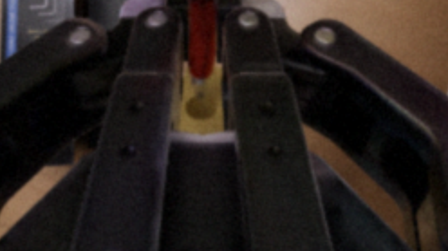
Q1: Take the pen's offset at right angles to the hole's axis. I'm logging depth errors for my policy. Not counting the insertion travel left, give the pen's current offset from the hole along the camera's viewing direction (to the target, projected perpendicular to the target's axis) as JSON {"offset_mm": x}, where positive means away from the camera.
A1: {"offset_mm": 3}
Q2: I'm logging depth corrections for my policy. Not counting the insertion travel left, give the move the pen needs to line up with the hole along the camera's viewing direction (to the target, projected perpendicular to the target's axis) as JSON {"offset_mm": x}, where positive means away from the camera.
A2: {"offset_mm": -3}
